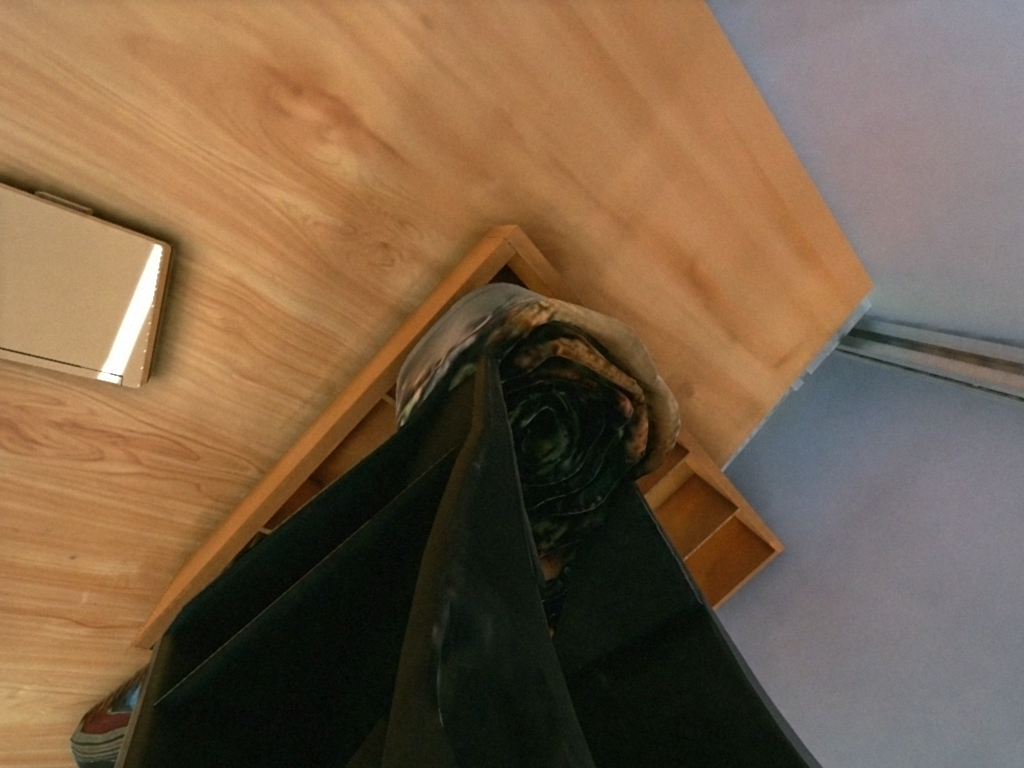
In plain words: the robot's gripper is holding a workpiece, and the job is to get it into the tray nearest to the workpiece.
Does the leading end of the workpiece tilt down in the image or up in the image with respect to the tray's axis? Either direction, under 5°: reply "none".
none
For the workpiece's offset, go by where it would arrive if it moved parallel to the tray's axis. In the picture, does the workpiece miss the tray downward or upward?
It misses upward in the picture.
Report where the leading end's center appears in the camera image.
(499, 384)
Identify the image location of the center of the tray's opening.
(513, 381)
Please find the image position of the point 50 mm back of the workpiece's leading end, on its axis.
(537, 439)
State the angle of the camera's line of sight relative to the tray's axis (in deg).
28°
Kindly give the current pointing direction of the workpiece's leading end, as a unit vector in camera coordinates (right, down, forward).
[-0.29, -0.36, 0.89]
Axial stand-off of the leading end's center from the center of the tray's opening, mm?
3.1 mm
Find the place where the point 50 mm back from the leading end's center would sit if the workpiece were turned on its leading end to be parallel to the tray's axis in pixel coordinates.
(537, 441)
